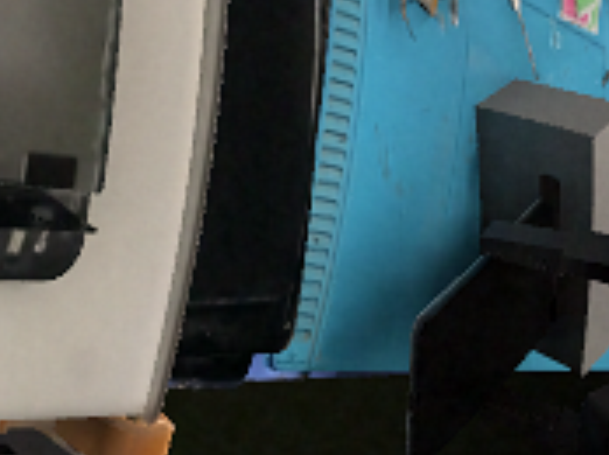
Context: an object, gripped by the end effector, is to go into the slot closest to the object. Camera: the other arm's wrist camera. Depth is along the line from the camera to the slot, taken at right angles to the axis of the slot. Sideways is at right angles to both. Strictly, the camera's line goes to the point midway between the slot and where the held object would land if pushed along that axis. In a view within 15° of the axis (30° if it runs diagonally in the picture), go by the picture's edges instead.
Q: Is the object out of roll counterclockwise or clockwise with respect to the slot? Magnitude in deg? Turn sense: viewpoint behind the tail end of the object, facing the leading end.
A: 1 degree counterclockwise
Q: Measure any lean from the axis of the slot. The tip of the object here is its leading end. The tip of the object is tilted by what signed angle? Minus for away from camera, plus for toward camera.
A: -5°
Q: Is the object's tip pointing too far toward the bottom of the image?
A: No
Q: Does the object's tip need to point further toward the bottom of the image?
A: Yes
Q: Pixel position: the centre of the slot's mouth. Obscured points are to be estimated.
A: [549, 250]
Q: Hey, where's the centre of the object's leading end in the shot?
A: [548, 262]
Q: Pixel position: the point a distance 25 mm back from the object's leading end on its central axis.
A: [526, 286]
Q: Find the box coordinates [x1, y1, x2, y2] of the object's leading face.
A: [539, 198, 554, 323]
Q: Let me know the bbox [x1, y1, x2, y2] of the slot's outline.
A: [537, 174, 559, 321]
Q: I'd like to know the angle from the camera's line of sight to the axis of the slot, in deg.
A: 38
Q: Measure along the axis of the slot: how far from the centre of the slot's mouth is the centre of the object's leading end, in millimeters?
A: Unclear at this size: probably 0 to 38 mm. A closer look would settle it.
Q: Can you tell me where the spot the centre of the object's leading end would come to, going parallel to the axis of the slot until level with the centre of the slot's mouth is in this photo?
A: [549, 261]
